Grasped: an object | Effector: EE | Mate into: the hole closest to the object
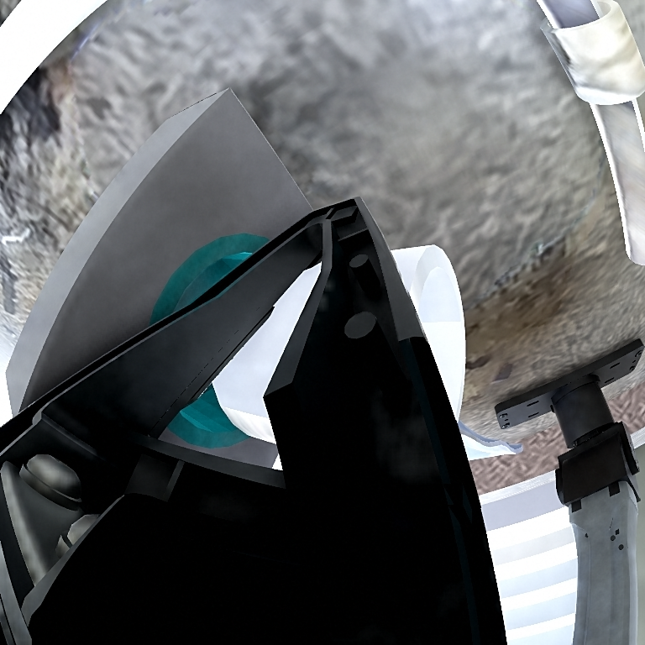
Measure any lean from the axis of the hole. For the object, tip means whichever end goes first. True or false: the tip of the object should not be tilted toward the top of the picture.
False
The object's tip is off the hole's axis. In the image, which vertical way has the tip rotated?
Down
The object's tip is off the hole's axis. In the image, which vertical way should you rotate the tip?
Up
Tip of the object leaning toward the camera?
No
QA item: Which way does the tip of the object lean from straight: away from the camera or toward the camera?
The tip leans 7° away from the camera.
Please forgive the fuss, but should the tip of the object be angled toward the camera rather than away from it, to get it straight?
Yes
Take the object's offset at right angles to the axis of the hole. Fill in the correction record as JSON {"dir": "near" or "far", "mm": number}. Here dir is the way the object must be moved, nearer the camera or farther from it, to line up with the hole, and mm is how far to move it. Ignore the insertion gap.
{"dir": "near", "mm": 8.4}
